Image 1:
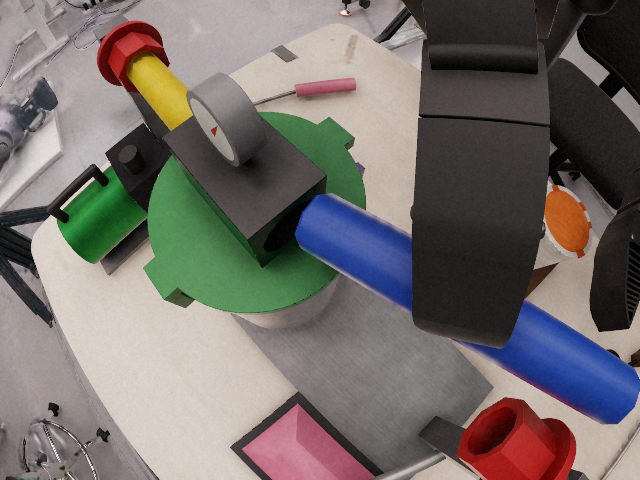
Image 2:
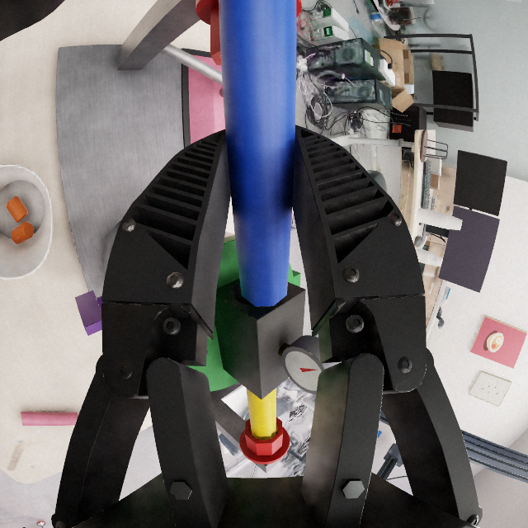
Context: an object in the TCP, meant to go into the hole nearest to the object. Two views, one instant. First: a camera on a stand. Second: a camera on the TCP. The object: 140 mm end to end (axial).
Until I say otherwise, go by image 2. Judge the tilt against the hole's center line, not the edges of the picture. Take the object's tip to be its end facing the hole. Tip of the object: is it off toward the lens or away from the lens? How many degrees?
Away from the lens, 16°
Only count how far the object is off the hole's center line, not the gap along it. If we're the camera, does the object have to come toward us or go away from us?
away from us
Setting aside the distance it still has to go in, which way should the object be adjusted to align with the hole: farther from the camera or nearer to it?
Farther
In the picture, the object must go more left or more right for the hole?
More left
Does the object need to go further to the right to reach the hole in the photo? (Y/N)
N
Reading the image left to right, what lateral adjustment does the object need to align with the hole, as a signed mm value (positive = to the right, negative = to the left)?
-3.4 mm
